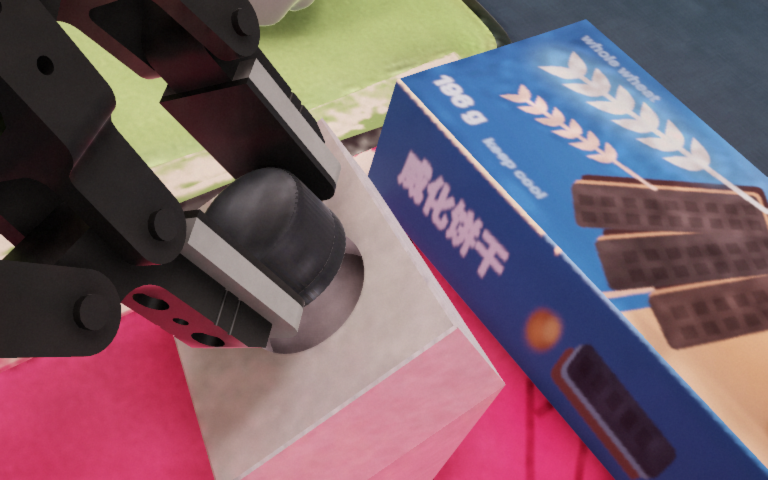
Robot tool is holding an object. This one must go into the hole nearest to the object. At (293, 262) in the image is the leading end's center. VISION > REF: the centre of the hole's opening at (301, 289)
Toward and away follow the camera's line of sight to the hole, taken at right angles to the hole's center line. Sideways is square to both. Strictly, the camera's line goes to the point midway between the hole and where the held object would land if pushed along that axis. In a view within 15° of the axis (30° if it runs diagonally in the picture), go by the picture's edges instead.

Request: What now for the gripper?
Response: Tilt the object's rear end 2.5 degrees toward the camera, pivoting on its leading end. Move the object 3 mm down in the image. Then push it straight in.
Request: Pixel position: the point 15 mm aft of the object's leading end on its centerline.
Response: (252, 226)
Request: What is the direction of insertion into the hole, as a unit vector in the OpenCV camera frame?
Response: [0.43, 0.52, 0.74]
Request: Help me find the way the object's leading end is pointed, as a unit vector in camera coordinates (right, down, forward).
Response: [0.48, 0.51, 0.71]
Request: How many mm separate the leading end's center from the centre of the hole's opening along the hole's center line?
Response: 8 mm
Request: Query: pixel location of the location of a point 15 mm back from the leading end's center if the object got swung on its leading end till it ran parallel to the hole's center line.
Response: (255, 226)
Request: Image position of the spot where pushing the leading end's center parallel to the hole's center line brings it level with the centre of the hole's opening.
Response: (311, 279)
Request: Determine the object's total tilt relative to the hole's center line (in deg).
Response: 3.0 degrees
